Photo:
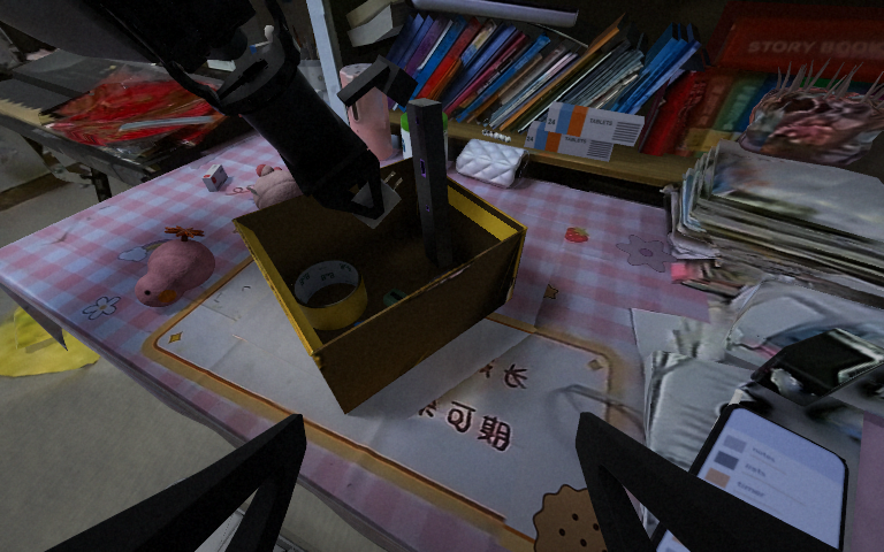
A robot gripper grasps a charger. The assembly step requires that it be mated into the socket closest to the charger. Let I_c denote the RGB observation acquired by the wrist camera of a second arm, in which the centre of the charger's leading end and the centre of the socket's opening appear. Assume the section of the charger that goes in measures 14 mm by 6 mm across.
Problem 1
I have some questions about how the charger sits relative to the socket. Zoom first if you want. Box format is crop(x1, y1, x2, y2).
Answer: crop(360, 90, 480, 210)
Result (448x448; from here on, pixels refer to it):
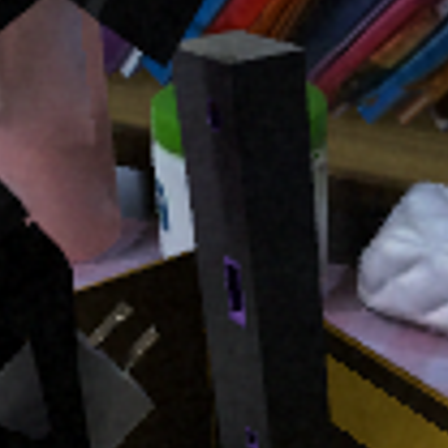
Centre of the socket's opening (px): (234, 291)
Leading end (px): (141, 318)
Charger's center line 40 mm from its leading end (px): (53, 416)
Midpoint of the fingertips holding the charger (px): (48, 444)
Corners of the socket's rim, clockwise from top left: (225, 261), (238, 268), (244, 321), (231, 313)
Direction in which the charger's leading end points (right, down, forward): [0.69, -0.70, -0.16]
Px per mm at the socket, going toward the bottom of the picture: 3.4
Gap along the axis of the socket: 29.4 mm
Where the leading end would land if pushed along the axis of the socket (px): (228, 293)
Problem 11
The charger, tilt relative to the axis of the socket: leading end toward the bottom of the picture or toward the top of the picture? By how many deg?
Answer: Up, 30 deg
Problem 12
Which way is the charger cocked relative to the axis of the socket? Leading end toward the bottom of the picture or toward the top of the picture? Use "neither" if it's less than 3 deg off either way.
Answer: Up
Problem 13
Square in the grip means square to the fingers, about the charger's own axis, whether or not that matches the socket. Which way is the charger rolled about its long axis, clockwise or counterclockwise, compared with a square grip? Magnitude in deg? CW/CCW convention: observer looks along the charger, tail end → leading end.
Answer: Can't tell exactly from this view: somewhere between 4 deg clockwise and 38 deg counterclockwise. A closer look or another angle would help.
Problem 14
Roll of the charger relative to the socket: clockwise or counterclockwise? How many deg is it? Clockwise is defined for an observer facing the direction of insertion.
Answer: Unclear from this view: probably between 36 deg clockwise and 5 deg counterclockwise. I'd look again from closer, or from another side.
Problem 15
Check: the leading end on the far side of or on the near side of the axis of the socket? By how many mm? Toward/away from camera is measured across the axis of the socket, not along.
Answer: Unclear from this view: probably between 2.0 mm to the near side and 12.0 mm to the far side. A closer look or another angle would help.
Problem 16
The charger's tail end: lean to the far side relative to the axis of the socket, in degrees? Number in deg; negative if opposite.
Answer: 22
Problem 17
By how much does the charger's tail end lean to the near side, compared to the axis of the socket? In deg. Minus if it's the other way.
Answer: -22
